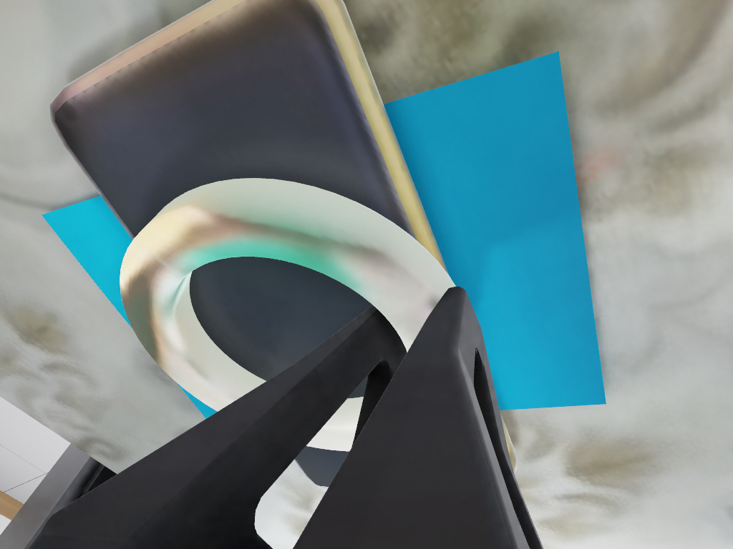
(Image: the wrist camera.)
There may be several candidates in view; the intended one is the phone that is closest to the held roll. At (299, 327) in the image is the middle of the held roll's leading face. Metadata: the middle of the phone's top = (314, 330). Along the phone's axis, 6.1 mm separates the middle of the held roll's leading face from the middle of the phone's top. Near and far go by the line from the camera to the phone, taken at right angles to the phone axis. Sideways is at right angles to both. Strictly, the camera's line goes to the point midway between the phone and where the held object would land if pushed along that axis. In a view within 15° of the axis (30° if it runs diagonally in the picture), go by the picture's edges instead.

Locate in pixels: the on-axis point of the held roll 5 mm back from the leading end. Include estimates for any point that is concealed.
(293, 341)
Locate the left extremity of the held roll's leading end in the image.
(139, 260)
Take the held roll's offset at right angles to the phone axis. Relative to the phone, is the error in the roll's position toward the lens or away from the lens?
Toward the lens
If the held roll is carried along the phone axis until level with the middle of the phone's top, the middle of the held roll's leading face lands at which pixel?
(306, 312)
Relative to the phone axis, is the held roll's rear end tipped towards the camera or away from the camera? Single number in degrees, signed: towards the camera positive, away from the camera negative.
-4.4
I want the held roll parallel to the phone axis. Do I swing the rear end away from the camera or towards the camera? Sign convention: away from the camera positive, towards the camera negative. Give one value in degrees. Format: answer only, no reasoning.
-4.4
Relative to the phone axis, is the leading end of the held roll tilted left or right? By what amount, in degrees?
right, 0.6°
